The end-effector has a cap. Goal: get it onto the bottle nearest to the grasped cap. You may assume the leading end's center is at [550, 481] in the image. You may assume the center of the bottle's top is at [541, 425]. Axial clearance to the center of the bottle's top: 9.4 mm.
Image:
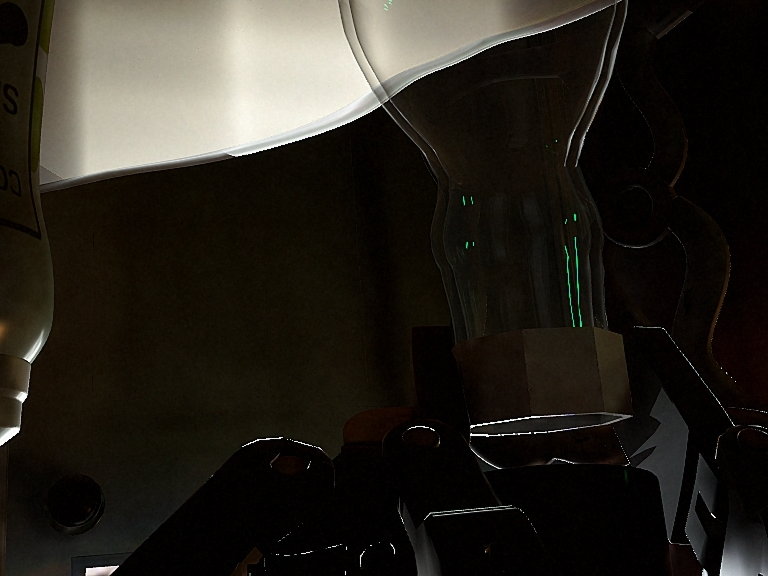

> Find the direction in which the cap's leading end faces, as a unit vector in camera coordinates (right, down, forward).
[-0.02, -0.93, 0.37]
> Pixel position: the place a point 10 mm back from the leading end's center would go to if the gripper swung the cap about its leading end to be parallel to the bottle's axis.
[557, 543]
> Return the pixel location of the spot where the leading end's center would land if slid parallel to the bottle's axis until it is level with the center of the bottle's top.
[543, 425]
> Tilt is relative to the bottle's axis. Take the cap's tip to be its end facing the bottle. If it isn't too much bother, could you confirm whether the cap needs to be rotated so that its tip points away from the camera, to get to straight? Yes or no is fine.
No
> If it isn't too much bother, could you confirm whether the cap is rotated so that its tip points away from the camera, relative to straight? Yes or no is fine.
Yes
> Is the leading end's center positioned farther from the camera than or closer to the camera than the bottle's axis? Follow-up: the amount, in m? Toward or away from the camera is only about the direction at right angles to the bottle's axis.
farther, 0.0007 m
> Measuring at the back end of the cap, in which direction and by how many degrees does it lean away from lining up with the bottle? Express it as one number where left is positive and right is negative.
+2°
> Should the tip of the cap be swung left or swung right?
It should be swung left.
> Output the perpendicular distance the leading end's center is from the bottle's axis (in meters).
0.0008 m
